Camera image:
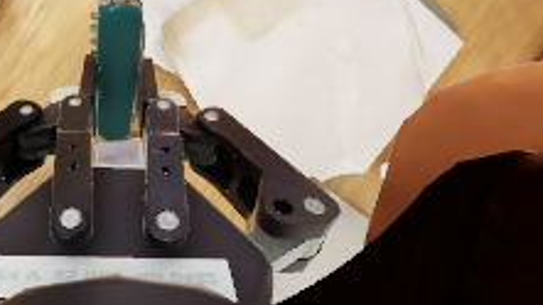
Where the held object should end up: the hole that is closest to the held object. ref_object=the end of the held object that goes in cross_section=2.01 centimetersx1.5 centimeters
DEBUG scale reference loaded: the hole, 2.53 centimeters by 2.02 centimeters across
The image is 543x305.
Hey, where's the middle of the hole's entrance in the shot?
(120, 156)

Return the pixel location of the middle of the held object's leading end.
(113, 133)

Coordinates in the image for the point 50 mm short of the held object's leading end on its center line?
(116, 68)

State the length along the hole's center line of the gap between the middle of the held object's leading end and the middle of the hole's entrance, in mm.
6.1 mm

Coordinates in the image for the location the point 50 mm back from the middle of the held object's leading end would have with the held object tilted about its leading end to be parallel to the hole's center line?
(113, 68)

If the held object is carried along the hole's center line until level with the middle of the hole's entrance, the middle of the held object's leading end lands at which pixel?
(113, 139)

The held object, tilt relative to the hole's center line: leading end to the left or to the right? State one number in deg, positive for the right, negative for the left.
-1

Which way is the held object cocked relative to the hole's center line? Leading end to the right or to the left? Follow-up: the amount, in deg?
Left, 1 degree

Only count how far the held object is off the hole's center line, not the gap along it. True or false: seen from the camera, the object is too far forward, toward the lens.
False

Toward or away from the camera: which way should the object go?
Toward the camera

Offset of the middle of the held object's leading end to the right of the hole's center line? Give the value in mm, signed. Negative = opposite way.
-4.1

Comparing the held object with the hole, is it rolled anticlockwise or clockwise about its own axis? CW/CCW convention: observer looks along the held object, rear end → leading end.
Clockwise

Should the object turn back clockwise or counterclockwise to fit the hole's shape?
counterclockwise
